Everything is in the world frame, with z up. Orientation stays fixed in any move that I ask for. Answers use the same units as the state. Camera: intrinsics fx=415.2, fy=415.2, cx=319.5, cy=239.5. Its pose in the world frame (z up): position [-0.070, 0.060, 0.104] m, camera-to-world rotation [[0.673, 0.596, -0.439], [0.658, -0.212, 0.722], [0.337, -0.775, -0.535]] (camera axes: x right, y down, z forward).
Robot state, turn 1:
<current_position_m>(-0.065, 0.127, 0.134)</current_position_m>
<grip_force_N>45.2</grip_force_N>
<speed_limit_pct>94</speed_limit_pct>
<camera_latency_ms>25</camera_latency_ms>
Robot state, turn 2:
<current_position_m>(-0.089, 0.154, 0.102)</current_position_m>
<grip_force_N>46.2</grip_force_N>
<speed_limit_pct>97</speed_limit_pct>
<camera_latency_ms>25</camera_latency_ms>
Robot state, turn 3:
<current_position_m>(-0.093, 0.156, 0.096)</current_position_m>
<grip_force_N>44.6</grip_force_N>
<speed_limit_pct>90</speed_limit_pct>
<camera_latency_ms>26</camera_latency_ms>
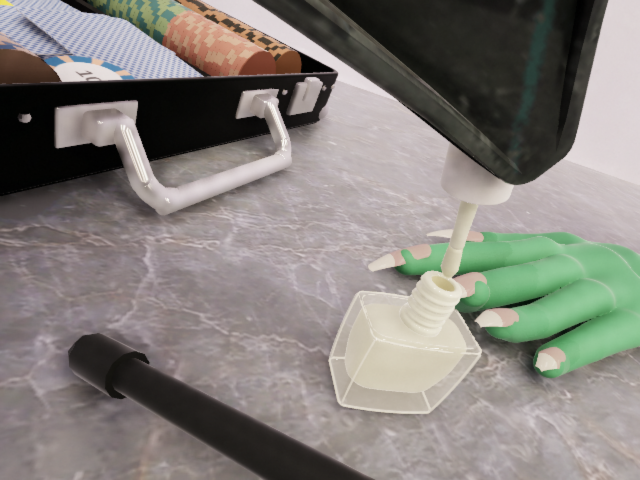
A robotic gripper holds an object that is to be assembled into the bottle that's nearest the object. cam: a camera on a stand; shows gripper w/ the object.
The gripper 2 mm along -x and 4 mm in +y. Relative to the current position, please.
(-0.002, 0.004, 0.000)

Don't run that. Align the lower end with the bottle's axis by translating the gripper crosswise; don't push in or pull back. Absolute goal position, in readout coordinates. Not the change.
(-0.093, 0.156, 0.096)
